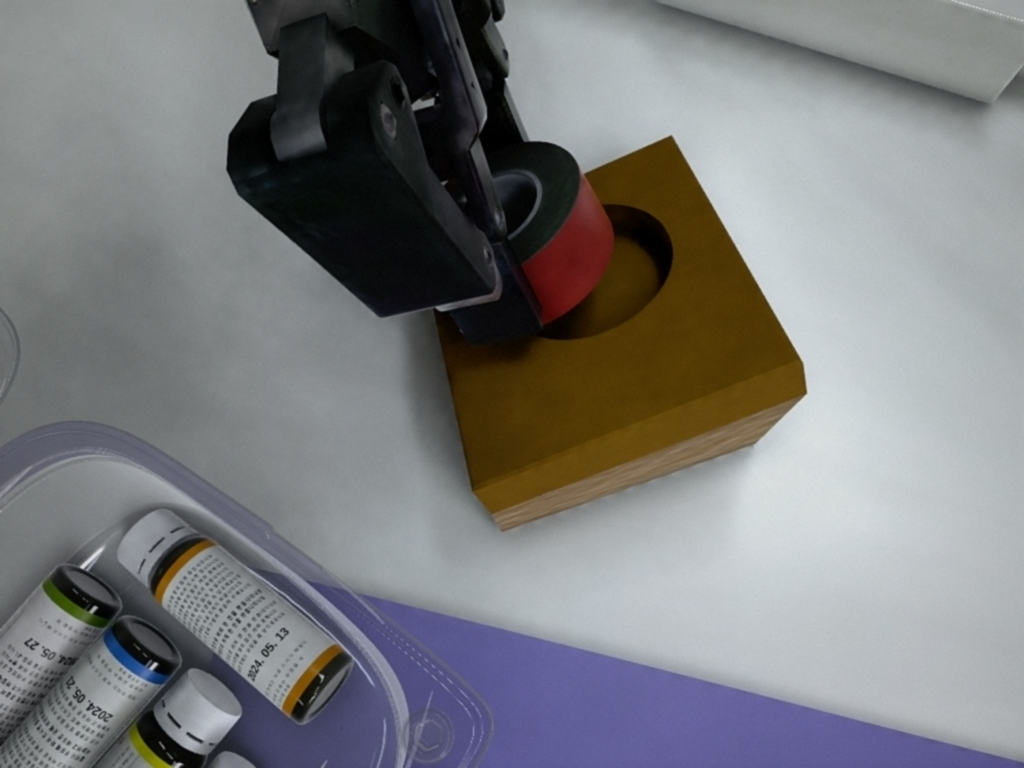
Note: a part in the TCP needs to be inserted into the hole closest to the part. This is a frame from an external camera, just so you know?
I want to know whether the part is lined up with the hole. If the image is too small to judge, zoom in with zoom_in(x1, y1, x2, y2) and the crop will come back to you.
zoom_in(340, 80, 770, 510)
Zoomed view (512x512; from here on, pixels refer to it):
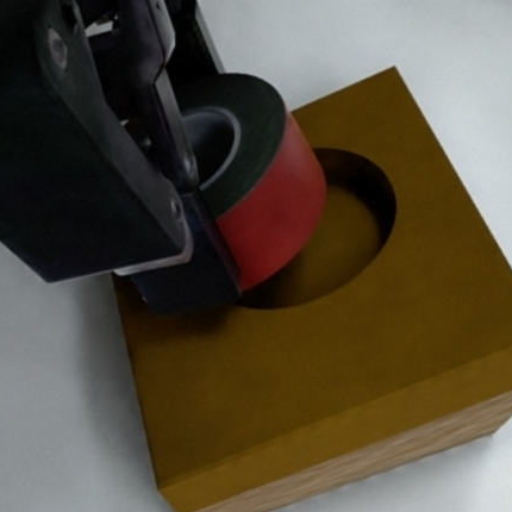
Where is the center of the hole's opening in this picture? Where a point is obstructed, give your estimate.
(290, 224)
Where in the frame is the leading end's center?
(230, 219)
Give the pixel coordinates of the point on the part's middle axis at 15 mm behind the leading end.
(203, 180)
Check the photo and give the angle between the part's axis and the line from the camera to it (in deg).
48.5°
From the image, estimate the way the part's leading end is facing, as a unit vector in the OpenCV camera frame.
[0.45, 0.51, 0.73]
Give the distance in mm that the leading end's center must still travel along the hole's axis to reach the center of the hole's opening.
6 mm
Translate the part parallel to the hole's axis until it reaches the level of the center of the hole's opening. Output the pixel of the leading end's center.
(237, 233)
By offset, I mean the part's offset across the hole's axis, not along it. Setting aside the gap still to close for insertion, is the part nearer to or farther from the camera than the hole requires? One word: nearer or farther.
farther
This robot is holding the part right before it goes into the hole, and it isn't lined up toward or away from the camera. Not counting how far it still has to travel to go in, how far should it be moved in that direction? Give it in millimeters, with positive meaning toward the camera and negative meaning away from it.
+5 mm
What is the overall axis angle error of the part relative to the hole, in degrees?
6.7°
